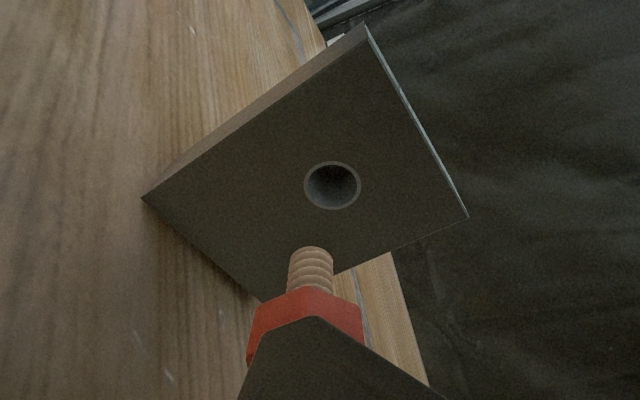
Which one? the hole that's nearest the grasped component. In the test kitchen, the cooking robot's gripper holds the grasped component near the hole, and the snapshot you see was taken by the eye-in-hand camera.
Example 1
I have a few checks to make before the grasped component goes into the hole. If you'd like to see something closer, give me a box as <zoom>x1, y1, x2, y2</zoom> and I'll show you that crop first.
<zoom>180, 130, 430, 380</zoom>
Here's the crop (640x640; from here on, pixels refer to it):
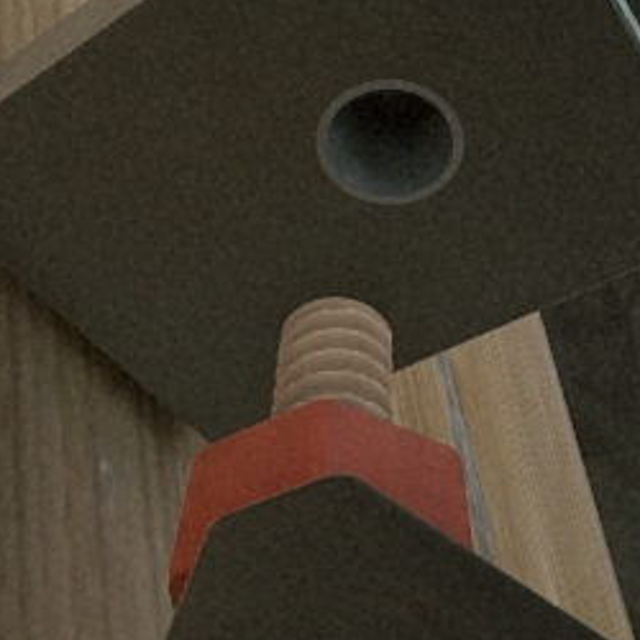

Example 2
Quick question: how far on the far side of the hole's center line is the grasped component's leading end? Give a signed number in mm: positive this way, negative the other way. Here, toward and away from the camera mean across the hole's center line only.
4.1

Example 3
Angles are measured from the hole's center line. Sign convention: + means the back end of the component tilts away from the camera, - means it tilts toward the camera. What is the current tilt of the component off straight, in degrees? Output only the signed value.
-3

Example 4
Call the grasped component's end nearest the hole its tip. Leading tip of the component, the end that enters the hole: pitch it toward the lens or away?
Toward the lens

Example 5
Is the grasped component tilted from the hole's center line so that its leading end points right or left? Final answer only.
Left

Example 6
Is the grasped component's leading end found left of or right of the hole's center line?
Left

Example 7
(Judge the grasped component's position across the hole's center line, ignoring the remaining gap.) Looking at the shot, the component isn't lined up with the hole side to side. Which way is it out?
Left
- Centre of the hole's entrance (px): [389, 145]
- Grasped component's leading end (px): [336, 334]
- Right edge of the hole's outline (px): [453, 150]
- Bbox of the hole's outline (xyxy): [326, 89, 453, 196]
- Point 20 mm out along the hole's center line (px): [384, 234]

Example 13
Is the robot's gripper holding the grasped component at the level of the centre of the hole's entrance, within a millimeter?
No
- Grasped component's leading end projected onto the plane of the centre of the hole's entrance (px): [355, 166]
